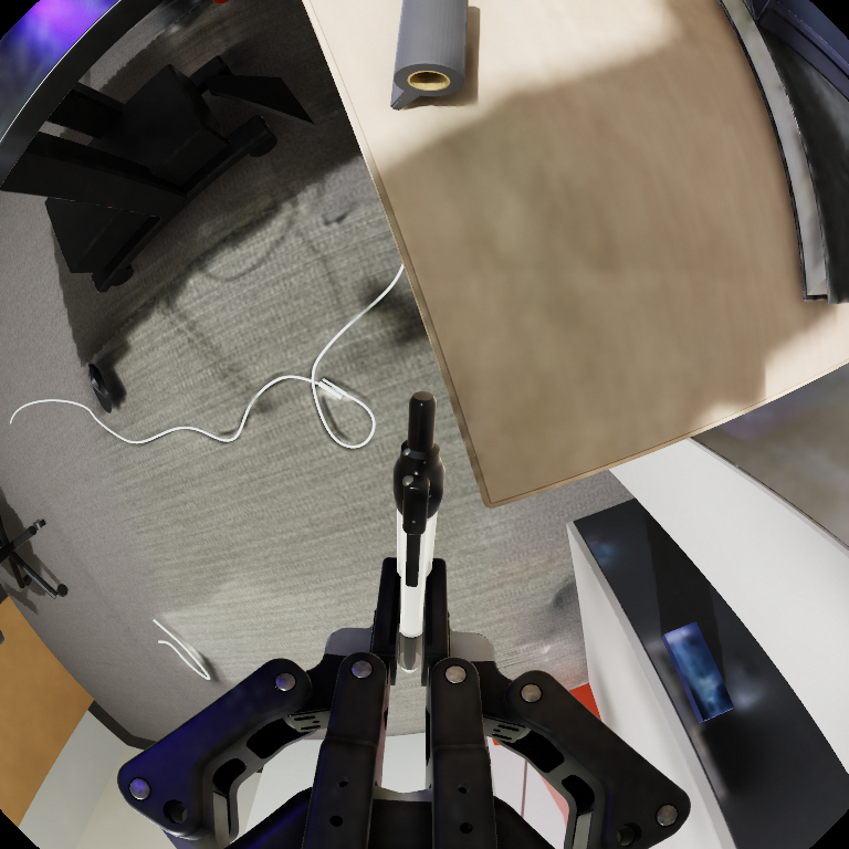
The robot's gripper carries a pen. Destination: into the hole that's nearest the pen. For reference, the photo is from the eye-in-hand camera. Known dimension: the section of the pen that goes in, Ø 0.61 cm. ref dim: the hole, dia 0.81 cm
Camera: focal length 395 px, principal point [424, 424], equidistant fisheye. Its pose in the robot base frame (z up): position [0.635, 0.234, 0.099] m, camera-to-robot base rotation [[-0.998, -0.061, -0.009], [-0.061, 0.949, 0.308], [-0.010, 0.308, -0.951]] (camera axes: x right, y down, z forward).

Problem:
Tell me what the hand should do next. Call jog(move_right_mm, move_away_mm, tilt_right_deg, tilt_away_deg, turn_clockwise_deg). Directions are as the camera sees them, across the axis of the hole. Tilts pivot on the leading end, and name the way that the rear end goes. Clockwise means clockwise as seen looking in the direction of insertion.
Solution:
jog(-3.2, -1.0, -1, -14, 0)
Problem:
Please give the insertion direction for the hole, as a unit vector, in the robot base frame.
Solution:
[0.00, -1.00, 0.00]
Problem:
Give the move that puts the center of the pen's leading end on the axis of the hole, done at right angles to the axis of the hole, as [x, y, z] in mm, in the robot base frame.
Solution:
[3.2, 0.0, 1.1]
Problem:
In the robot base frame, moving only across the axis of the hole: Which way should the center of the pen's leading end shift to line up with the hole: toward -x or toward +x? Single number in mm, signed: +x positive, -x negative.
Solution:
3.2
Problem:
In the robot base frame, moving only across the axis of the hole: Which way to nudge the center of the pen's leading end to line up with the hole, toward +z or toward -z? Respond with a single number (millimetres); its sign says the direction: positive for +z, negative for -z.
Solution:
1.1
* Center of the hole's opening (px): [428, 81]
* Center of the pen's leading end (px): [423, 395]
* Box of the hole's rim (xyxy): [409, 71, 447, 89]
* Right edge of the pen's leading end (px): [437, 395]
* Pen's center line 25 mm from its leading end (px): [418, 483]
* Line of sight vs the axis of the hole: 58 deg
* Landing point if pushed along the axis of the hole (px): [443, 84]
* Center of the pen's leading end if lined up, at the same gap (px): [408, 395]
